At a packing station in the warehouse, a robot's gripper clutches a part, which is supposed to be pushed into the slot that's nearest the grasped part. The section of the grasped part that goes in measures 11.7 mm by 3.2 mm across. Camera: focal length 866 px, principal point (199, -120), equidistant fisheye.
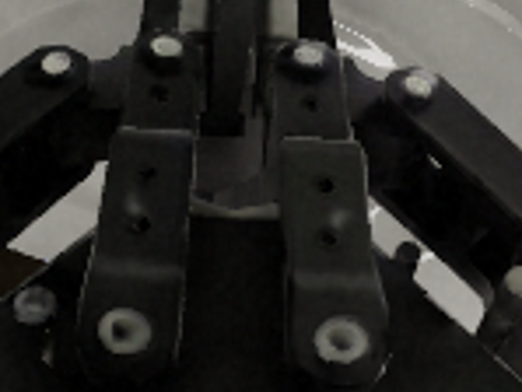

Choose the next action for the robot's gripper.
It's lined up and straight, so guide it straight in.
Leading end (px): (215, 121)
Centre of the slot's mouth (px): (214, 123)
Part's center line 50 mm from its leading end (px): (229, 10)
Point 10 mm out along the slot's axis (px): (218, 105)
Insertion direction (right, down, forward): [-0.07, 0.71, 0.70]
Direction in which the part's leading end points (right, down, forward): [-0.05, 0.71, 0.70]
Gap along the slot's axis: 2 mm
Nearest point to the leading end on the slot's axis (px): (215, 119)
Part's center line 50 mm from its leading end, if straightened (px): (233, 12)
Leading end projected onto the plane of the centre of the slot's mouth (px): (214, 125)
